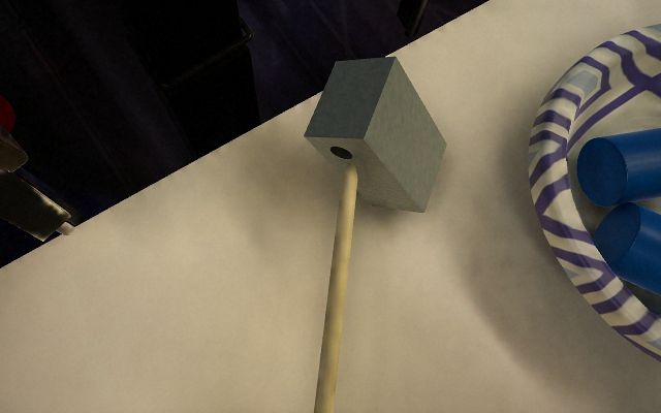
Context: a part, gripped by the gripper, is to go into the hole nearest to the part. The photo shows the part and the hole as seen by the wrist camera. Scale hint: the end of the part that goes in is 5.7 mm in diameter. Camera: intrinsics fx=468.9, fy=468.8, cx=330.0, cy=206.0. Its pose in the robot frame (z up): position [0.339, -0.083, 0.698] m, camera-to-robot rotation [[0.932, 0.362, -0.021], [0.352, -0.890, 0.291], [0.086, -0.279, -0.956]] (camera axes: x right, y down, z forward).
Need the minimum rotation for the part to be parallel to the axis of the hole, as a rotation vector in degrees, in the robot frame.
[2, 0, -14]
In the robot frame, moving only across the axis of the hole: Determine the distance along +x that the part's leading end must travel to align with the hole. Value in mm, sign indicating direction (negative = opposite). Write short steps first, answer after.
Move right ≈ -4.7 mm, along [1.00, 0.00, -0.03]
Move farther from the camera ≈ -1.2 mm, along [-0.03, 0.00, -1.00]
x: -4.7 × 1.0 + -1.2 × -0.03 = -4.7 mm
Answer: -4.7
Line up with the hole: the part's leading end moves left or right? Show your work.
Leading end at x=351, y=163, hole at x=341, y=152
Gap along the axis ≈ 1.9 mm
Pushed straight in, it lands at x=353, y=159
Its miss has a component of 13.4 px right
Scale that way ≈ 2.84 px/mm
Offset = 13.4 / 2.84 = 4.7 mm
Answer: left
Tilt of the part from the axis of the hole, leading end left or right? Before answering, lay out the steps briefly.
Leading end at x=351, y=163
50 mm back along its center line: x=335, y=306
If it were straight, that would be at x=298, y=298
The difference has a component of 37.0 px right
At about 3.13 px/mm, that's 37.0 / 3.13 = 11.8 mm
Its rear end leans asin(11.8 / 50) = 14° that way, so its leading end points left
Answer: left
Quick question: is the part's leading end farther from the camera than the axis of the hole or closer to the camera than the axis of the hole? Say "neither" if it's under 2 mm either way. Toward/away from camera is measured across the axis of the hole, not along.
neither
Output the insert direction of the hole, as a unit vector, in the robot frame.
[0.00, 1.00, 0.00]
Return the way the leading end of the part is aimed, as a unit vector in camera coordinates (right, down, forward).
[0.12, -0.94, 0.32]
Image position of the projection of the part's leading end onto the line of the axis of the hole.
x=339, y=157
